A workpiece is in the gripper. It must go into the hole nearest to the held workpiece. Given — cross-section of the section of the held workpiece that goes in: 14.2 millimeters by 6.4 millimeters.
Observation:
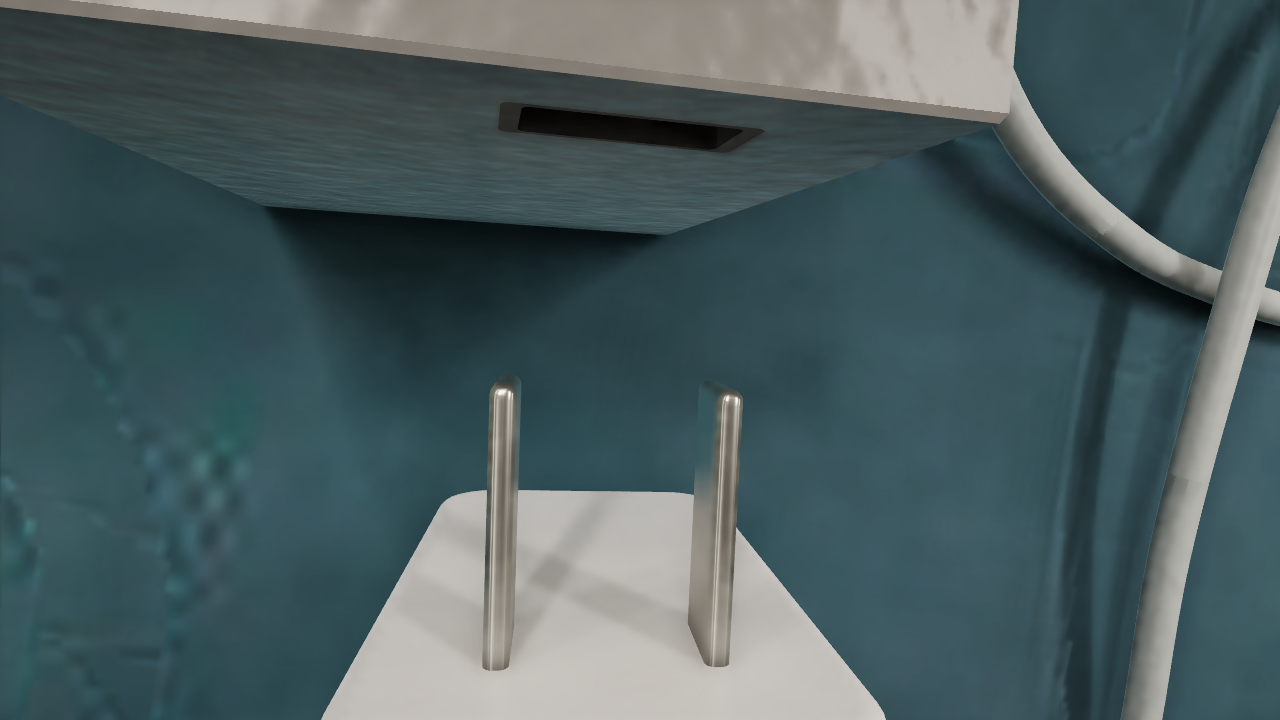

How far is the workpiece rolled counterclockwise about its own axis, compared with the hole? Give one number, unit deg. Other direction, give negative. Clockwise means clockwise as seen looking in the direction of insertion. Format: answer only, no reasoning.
6
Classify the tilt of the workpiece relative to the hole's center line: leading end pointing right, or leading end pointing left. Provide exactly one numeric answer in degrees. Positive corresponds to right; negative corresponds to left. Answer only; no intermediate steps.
-1
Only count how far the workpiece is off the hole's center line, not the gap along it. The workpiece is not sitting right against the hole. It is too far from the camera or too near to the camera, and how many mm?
Too near to the camera, by 9.0 mm.
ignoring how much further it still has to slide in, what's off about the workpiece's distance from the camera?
it's too close
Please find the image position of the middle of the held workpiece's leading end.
(615, 382)
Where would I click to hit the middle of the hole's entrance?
(627, 130)
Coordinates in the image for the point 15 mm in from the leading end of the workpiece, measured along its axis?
(605, 627)
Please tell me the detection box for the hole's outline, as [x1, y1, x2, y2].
[516, 106, 745, 150]
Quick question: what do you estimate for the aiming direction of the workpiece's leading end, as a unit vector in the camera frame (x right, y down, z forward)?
[0.04, -1.00, -0.07]
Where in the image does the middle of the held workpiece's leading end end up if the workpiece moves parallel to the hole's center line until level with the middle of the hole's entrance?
(629, 93)
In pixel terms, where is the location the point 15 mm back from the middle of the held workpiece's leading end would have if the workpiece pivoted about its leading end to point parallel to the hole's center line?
(603, 627)
